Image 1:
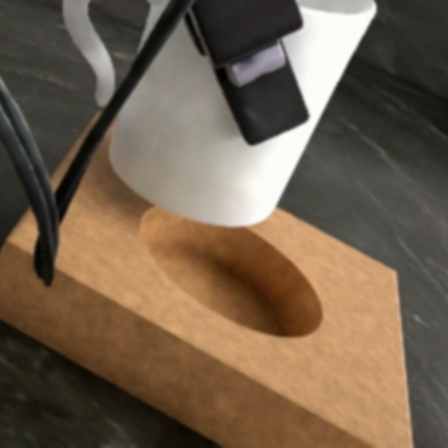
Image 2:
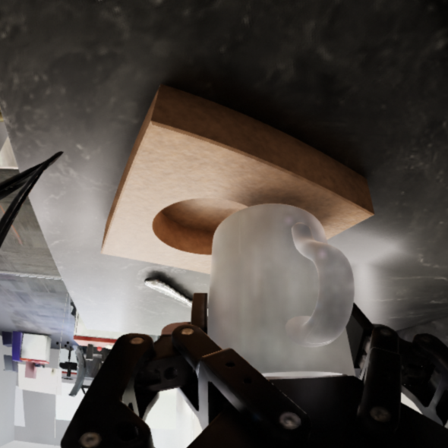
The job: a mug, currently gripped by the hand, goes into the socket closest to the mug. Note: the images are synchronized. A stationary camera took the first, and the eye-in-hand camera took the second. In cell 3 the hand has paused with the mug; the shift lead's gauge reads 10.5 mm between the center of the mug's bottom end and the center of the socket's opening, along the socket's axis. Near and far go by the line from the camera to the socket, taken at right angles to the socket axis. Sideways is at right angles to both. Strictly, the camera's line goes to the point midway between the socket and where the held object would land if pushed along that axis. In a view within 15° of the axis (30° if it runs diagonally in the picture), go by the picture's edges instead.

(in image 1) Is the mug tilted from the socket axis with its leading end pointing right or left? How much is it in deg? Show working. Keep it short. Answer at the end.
Leading end at [189, 179]
30 mm back along its center line: [217, 109]
If it were straight, that would be at [228, 113]
The difference has a component of 11.2 px left
At about 2.81 px/mm, that's 11.2 / 2.81 = 4.0 mm
Its tail end leans asin(4.0 / 30) = 8° that way, so its leading end points right
=> right, 8 deg

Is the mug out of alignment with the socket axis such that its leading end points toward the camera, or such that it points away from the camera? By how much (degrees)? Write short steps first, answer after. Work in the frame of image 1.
If it were straight, the mug would be seen about 67° from end-on
It's seen about 64° from end-on
Its tail end leans 67 - 64 = 3° toward the camera, so its leading end points away from the camera
=> away, 3 deg

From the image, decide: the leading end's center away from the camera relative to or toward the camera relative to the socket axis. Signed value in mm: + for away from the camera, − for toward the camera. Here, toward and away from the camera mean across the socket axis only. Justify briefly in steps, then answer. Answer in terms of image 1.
Image 1: leading end at [189, 179], socket at [231, 266]
Image 2: leading end at [268, 238], socket at [209, 230]
Let g be the gap along the axis, d the offset away from image 1's camera, and s the offset to the right in image 1
s ≈ -28.6 mm
In image 1 it looks 18.9 mm out along the axis: 0.9 g + 0.43 d + 0.02 s = 18.9
In image 2 it looks 34.1 mm across the axis (right is positive): 0.87 d - 0.5 s = 34.1
Solving: g = 10.8 mm, d = 22.8 mm
=> +22.8

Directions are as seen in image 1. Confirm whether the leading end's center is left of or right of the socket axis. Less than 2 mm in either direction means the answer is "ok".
left

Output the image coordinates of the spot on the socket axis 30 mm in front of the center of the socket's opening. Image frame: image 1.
[274, 198]

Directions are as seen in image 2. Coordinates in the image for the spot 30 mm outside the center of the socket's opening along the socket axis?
[207, 275]

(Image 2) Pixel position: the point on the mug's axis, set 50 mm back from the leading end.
[275, 319]

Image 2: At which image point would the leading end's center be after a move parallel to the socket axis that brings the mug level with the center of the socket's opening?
[268, 223]

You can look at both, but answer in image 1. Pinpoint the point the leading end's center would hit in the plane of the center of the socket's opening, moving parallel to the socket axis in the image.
[176, 201]

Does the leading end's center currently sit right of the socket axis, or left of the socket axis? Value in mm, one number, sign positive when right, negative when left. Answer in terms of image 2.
+35.3

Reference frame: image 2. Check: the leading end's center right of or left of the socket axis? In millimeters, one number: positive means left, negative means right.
-35.3

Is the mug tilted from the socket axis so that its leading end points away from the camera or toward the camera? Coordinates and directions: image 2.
away
